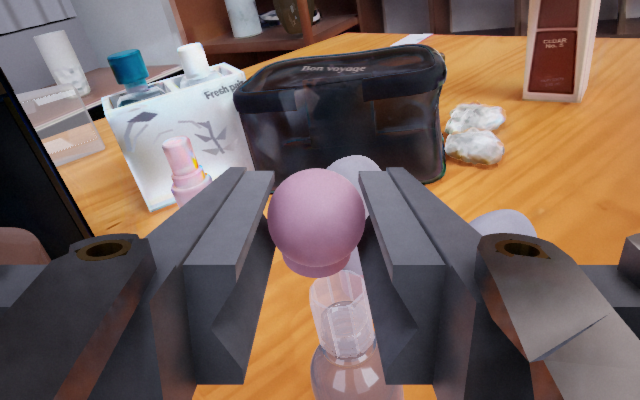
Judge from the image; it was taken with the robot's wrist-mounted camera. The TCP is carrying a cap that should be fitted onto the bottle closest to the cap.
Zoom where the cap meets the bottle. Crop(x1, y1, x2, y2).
crop(190, 130, 420, 360)
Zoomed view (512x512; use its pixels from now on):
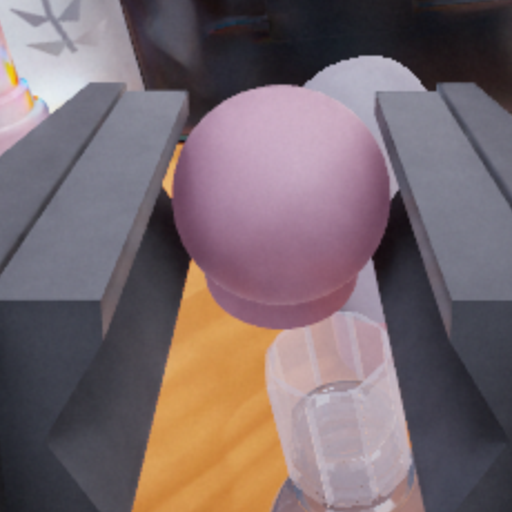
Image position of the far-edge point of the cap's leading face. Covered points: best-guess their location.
(272, 215)
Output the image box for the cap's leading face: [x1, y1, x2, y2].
[204, 215, 358, 330]
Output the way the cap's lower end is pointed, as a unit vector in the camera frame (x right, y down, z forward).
[0.00, 0.75, 0.66]
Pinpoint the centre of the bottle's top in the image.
(328, 352)
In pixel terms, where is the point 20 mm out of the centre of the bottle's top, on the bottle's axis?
(303, 234)
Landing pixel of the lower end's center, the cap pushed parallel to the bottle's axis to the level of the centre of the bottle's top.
(303, 363)
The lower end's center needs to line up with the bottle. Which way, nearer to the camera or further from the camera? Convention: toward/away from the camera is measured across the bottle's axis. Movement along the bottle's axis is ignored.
further
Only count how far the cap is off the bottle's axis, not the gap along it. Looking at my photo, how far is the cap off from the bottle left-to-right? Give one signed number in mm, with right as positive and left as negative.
-4 mm
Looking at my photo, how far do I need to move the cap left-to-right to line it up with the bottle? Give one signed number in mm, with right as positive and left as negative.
+4 mm
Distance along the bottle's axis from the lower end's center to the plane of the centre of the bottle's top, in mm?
16 mm
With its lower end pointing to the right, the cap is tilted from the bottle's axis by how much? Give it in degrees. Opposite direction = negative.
-9
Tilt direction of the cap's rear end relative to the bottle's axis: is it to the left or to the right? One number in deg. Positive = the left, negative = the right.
-9
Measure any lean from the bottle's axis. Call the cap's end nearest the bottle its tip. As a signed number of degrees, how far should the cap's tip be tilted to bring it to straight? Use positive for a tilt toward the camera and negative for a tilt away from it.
+11°
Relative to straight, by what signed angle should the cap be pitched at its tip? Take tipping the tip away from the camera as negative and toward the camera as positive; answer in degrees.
+11°
